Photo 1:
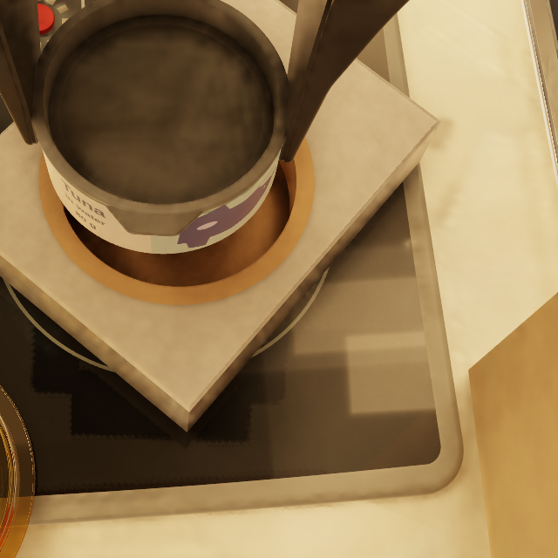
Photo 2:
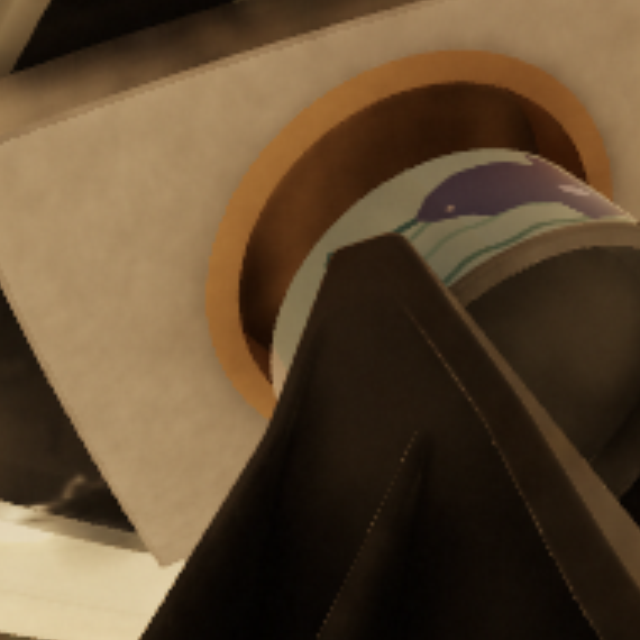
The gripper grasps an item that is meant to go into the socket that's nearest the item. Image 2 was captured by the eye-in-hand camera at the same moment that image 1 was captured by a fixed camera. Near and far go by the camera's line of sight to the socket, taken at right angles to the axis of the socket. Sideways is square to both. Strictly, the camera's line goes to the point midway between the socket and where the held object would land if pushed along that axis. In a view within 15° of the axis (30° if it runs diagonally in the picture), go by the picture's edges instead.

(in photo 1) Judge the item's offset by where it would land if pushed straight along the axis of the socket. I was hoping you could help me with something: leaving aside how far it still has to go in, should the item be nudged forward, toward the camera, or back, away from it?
forward

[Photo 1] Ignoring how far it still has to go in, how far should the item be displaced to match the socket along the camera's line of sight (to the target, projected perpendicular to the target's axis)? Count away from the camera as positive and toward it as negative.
-5 mm

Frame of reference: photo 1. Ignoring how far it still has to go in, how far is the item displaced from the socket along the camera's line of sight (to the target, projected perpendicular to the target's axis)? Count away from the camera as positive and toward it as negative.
+5 mm

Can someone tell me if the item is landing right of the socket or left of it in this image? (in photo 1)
It's landing left of it.

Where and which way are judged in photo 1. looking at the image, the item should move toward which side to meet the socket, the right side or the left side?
the right side

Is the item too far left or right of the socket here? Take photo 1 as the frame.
left
